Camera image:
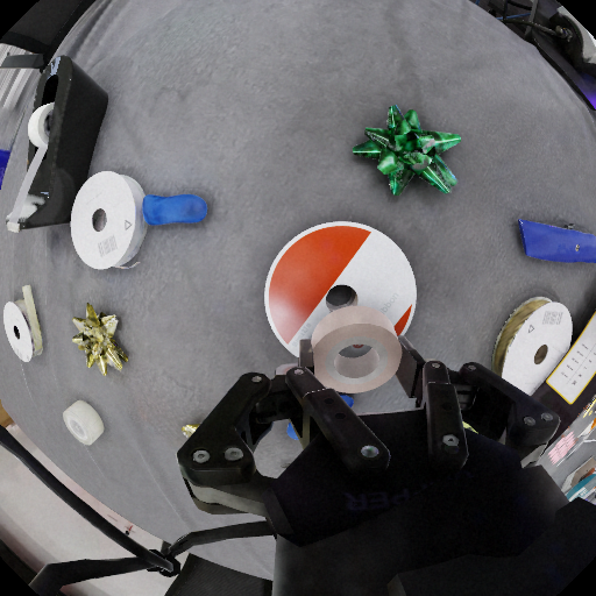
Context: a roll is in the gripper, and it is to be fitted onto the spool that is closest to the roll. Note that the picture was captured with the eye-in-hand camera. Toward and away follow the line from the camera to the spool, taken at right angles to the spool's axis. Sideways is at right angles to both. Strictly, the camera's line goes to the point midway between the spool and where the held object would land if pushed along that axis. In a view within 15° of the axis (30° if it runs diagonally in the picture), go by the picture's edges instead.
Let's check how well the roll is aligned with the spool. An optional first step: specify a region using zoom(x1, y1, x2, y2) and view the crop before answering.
zoom(190, 140, 490, 440)
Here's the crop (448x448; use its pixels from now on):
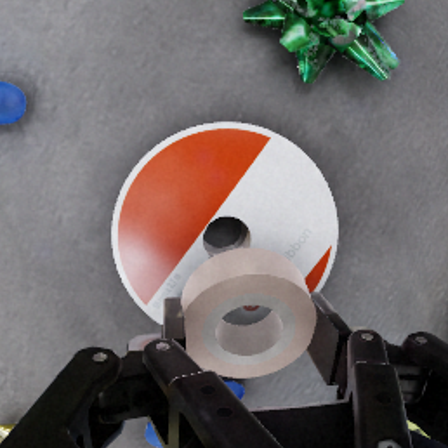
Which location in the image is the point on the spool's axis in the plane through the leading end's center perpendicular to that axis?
(229,245)
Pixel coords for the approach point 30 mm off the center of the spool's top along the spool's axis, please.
(234,260)
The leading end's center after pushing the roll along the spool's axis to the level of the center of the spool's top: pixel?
(242,293)
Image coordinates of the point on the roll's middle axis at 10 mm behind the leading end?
(247,316)
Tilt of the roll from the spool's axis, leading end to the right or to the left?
right
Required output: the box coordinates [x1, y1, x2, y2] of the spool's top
[111, 122, 337, 343]
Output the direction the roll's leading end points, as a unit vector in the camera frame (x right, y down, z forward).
[0.07, -0.47, 0.88]
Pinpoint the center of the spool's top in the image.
(227,240)
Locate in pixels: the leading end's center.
(244,301)
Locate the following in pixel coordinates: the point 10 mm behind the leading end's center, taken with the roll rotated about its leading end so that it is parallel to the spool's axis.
(247,311)
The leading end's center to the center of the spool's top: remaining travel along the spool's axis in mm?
Can't tell exactly when looking along the axis: about 6 to 25 mm. A side view would help.
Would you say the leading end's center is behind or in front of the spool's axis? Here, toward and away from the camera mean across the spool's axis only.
behind
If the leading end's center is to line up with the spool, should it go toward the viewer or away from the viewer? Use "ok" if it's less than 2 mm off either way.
toward
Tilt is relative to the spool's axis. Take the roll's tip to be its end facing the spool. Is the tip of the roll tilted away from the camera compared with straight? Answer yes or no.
no
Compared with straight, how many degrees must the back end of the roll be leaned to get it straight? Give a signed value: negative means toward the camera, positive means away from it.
-14°
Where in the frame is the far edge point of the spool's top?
(258,338)
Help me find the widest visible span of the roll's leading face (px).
126
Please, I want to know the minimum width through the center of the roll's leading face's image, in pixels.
100
